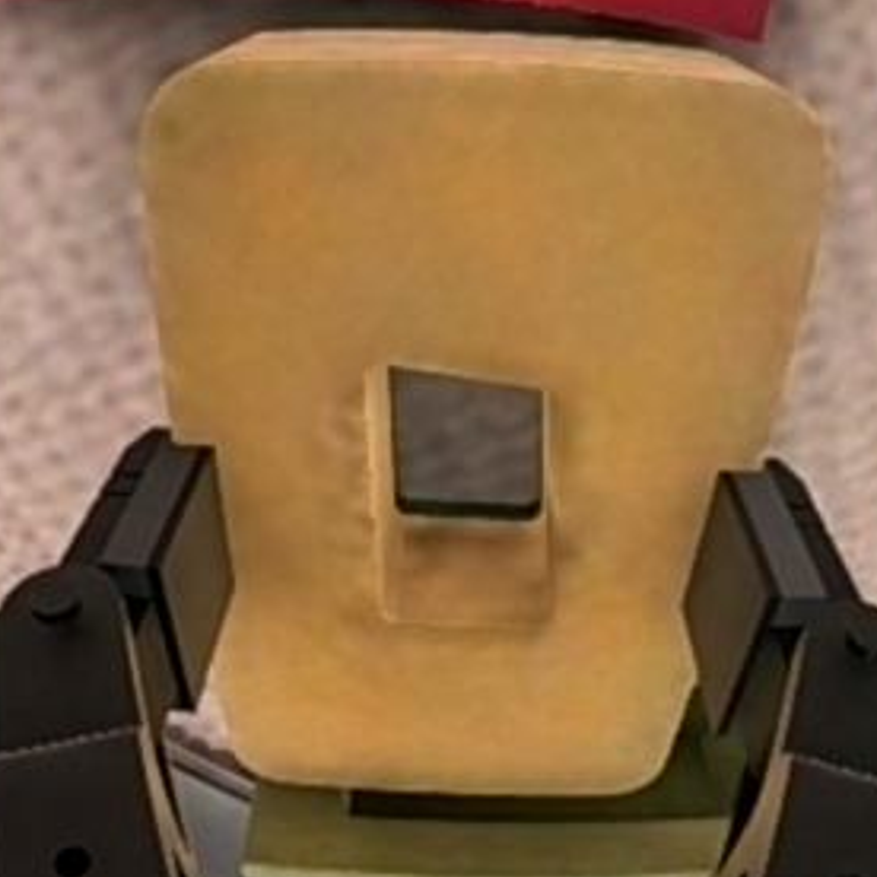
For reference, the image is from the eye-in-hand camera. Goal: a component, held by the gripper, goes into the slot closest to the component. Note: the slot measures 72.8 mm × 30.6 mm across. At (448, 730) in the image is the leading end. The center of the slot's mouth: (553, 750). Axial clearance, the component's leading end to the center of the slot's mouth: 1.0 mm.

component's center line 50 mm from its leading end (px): (460, 509)
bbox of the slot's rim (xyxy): [340, 677, 762, 816]
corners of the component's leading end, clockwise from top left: (286, 661), (613, 674), (631, 798), (260, 783)
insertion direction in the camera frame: [-0.08, 0.82, 0.56]
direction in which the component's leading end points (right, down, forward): [-0.05, 0.83, 0.55]
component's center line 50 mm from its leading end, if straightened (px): (471, 513)
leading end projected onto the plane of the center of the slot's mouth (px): (447, 733)
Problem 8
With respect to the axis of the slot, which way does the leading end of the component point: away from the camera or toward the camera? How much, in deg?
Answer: 0 degrees
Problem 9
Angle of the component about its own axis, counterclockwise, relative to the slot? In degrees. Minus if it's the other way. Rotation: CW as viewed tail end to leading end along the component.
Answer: -1
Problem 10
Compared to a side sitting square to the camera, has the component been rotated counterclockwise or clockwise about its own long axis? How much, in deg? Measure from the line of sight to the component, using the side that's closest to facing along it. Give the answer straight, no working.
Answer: counterclockwise, 1 degree
